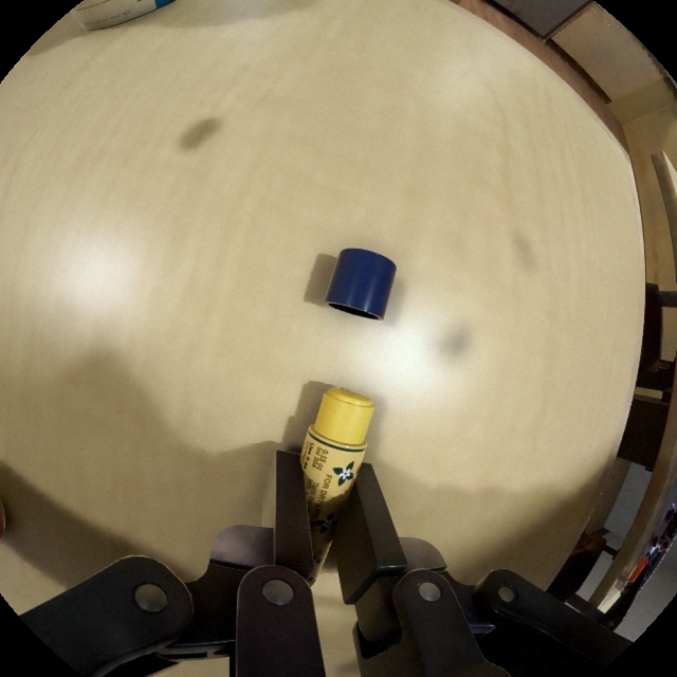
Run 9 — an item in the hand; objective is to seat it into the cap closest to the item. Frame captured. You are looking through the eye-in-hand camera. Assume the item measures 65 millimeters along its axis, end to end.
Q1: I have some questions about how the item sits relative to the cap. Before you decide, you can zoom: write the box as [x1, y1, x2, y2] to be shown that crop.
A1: [240, 210, 560, 530]
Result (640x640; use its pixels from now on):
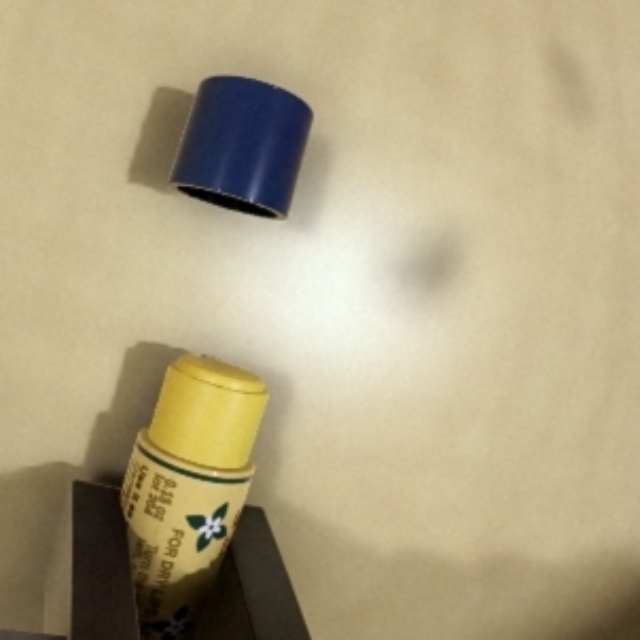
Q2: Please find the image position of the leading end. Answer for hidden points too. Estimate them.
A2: (222, 367)
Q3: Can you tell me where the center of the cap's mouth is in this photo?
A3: (227, 202)
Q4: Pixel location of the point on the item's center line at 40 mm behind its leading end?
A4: (141, 620)
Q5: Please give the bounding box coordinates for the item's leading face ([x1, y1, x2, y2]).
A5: [172, 351, 272, 384]
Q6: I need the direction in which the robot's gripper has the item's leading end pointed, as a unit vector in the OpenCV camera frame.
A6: [0.28, -0.96, 0.03]
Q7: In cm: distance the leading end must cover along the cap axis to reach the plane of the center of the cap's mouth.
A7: 2.04 cm
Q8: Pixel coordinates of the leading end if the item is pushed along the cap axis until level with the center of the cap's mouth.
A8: (267, 215)
